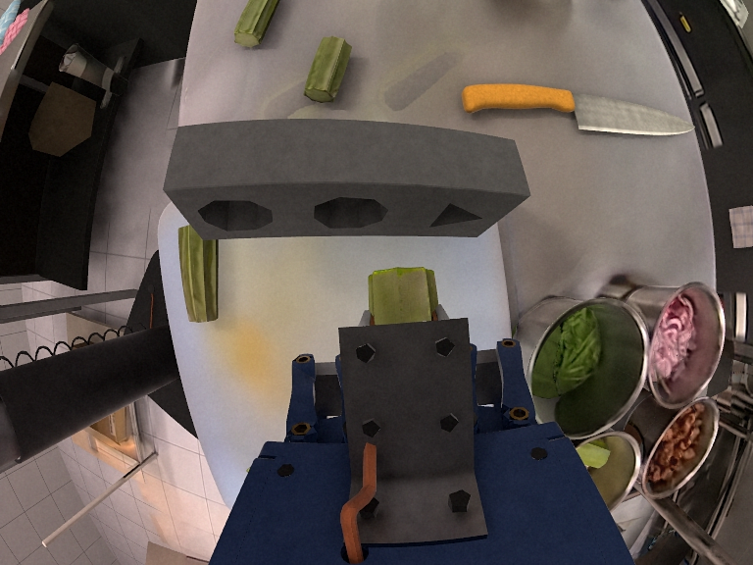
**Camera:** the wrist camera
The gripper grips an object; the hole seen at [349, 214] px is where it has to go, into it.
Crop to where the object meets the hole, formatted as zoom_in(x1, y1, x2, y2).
zoom_in(260, 110, 530, 380)
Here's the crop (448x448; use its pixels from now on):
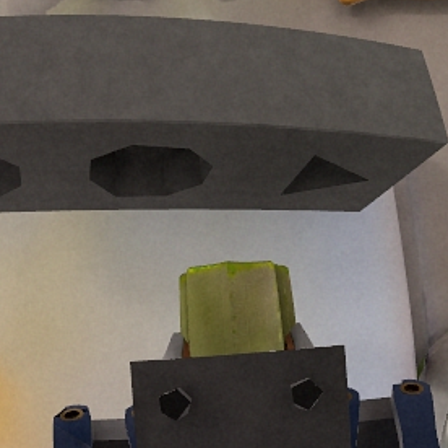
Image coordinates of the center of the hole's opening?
(147, 173)
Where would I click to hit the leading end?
(230, 269)
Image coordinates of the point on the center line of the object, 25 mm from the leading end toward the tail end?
(236, 342)
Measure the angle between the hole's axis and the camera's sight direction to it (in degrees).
65°
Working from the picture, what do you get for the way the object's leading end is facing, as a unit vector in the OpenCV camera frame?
[-0.07, -0.99, 0.13]
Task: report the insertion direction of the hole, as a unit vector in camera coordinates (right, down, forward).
[-0.07, -0.97, 0.22]
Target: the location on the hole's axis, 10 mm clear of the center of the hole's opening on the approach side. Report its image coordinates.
(149, 199)
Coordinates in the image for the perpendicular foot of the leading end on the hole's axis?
(153, 271)
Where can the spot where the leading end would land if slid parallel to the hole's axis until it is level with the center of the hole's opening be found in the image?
(221, 175)
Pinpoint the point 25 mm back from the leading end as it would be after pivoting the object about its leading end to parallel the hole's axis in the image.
(237, 341)
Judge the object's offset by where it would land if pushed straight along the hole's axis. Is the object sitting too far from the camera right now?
Yes
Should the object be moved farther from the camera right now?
No
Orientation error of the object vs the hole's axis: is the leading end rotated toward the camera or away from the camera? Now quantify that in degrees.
Toward, 5°
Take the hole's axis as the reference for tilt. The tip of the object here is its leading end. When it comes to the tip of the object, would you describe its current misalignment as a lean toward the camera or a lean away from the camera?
Toward
